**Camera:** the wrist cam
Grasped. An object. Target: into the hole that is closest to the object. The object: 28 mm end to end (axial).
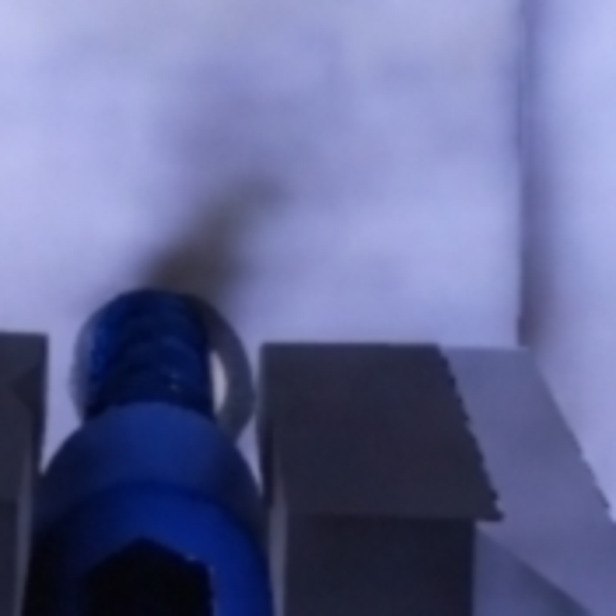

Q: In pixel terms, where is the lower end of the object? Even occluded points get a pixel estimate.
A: [150, 349]
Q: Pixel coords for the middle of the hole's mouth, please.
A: [162, 384]
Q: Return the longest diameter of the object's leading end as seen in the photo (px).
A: 128 px
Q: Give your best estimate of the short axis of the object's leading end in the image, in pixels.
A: 118 px
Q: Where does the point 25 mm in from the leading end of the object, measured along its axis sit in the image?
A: [147, 580]
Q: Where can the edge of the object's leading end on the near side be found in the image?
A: [157, 286]
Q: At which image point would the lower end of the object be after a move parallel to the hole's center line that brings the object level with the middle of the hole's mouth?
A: [153, 325]
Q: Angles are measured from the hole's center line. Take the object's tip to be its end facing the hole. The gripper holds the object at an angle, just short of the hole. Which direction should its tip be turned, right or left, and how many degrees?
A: Right, 3 degrees
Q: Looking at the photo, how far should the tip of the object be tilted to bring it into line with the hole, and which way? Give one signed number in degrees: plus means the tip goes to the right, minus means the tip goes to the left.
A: 3°
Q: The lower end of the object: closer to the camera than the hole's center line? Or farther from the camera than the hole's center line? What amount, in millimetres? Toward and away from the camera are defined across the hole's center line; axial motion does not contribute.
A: closer, 3.9 mm
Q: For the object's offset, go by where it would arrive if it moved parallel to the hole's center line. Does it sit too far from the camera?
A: No.
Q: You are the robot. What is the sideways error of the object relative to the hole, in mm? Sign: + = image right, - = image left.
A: -1.1 mm
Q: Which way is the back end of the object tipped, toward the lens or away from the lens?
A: Toward the lens
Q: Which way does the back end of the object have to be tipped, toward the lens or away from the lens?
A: Away from the lens
